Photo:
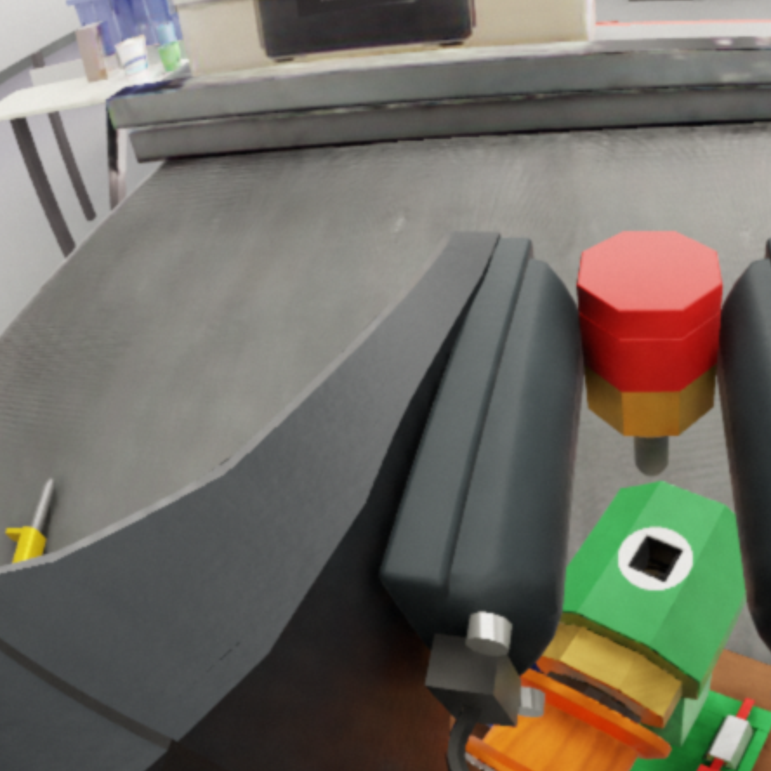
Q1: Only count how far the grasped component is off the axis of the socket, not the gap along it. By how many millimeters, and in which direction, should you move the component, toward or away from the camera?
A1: 2.9 mm toward the camera
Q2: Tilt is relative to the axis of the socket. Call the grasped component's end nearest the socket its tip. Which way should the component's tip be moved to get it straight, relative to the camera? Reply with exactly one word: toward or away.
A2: away
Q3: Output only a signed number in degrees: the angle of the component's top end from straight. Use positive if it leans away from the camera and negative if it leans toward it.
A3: 2
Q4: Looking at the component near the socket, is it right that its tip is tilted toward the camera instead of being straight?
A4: Yes
